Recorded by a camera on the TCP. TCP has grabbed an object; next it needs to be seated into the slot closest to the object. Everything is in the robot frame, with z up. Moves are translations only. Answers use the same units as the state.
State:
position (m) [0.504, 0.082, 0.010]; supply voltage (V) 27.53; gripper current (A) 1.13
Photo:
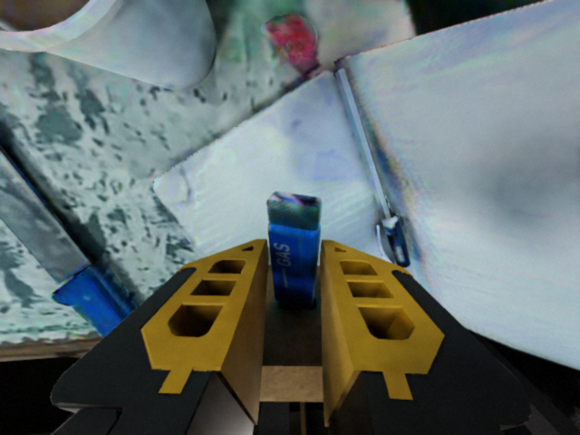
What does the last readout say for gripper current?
1.13 A
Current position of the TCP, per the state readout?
[0.504, 0.082, 0.010]
